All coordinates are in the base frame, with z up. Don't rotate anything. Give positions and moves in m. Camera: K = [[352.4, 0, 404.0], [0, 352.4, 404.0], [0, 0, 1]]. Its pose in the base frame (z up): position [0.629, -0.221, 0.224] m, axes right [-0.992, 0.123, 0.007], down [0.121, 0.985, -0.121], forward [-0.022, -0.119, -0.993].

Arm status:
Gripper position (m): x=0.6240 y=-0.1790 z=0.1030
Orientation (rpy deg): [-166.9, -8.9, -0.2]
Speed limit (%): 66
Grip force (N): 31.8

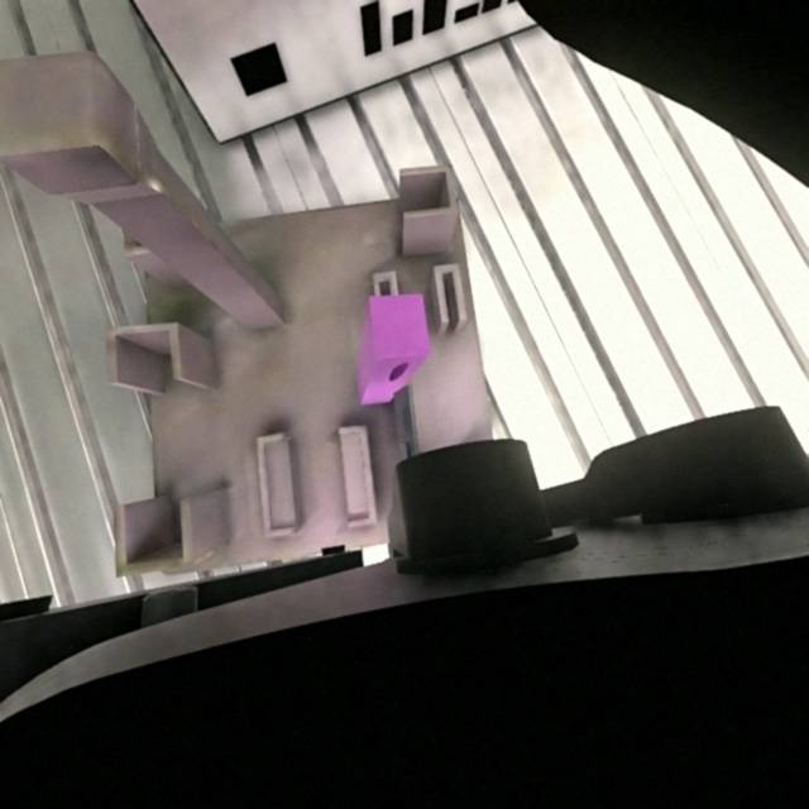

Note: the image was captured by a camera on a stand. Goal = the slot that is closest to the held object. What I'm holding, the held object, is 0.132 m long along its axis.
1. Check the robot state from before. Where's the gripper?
x=0.6240 y=-0.1790 z=0.1030
